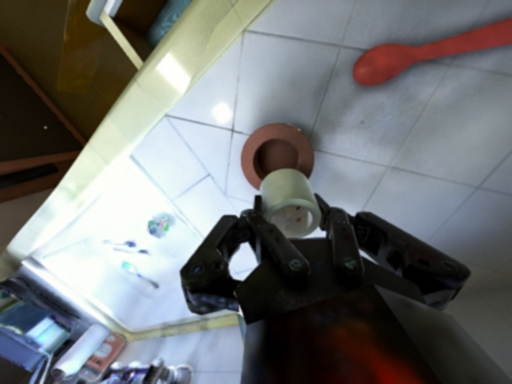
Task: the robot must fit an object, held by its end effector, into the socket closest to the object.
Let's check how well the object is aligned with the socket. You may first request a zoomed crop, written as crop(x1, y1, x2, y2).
crop(200, 130, 350, 280)
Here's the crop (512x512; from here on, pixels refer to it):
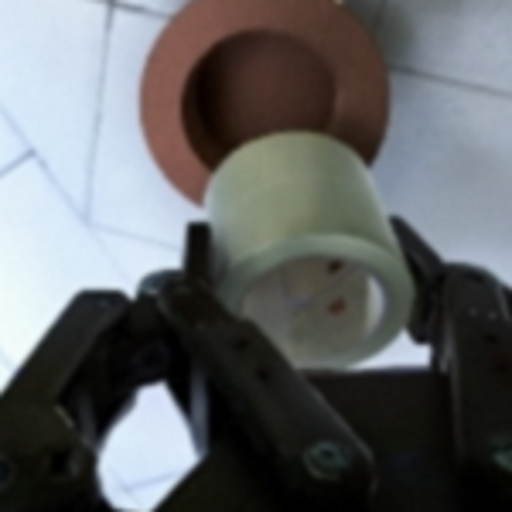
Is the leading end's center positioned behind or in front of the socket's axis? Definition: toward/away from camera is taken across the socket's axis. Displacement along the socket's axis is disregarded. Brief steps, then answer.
Leading end at (287, 204), socket at (258, 113)
Gap along the axis ≈ 21.3 mm
Pushed straight in, it lands at (288, 181)
Its miss has a component of 63.1 px away from the viewer
Scale that way ≈ 2.62 px/mm
Offset = 63.1 / 2.62 = 24.1 mm
Answer: behind
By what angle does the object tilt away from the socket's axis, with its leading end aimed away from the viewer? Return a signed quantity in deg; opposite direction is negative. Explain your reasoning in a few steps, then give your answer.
Leading end at (287, 204)
30 mm back along its center line: (300, 266)
If it were straight, that would be at (283, 246)
The difference has a component of 19.0 px away from the viewer
At about 3.0 px/mm, that's 19.0 / 3.0 = 6.3 mm
Its rear end leans asin(6.3 / 30) = 12° that way, so its leading end points toward the viewer
Answer: -12
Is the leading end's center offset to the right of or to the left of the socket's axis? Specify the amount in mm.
15.0 mm right
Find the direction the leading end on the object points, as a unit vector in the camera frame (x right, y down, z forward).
[0.01, -0.62, 0.79]
